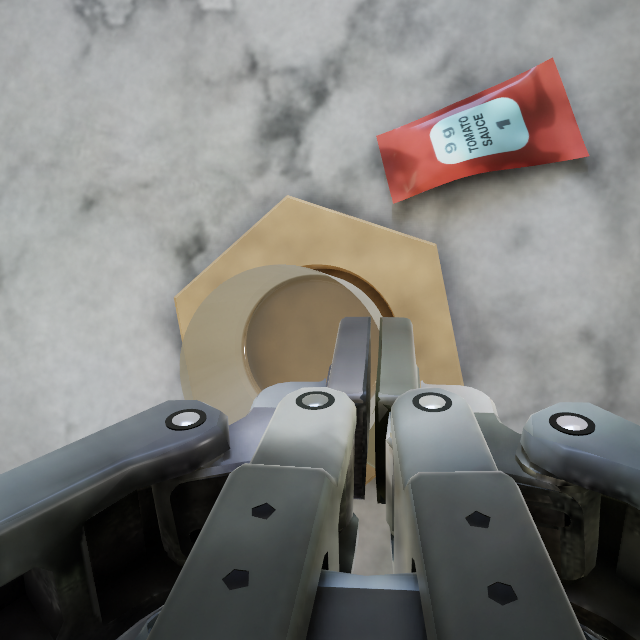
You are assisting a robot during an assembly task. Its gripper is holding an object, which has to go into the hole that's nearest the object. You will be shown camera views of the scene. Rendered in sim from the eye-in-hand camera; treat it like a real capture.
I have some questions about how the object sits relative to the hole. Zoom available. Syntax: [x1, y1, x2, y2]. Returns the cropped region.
[170, 230, 450, 510]
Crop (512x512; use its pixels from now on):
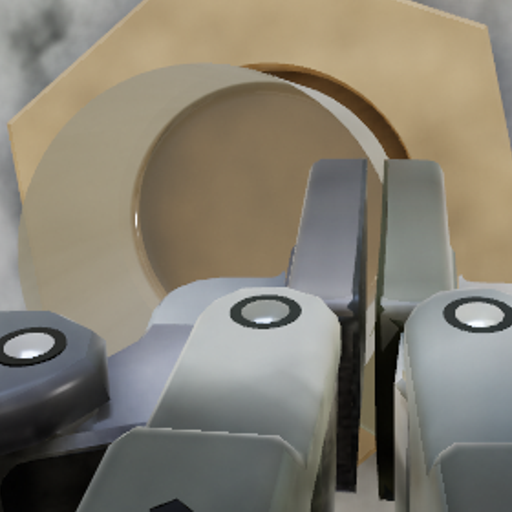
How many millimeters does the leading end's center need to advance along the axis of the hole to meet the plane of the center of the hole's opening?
Hard to tell from nearly end-on: probably 0 to 13 mm. A look from the side would settle it.
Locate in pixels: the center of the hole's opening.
[268, 215]
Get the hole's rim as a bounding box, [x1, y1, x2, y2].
[118, 63, 421, 366]
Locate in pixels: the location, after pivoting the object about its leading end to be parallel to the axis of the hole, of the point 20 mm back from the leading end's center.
[250, 224]
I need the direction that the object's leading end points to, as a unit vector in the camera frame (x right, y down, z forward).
[0.15, -0.05, 0.99]
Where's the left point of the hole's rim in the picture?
[117, 214]
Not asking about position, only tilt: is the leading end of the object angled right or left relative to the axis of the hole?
right
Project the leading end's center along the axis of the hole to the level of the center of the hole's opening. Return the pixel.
[268, 215]
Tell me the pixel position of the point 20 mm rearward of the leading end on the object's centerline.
[243, 230]
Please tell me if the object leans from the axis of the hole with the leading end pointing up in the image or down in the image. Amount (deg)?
2.4 deg up
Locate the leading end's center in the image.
[265, 216]
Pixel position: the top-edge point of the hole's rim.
[268, 62]
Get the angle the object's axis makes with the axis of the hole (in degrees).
3.8
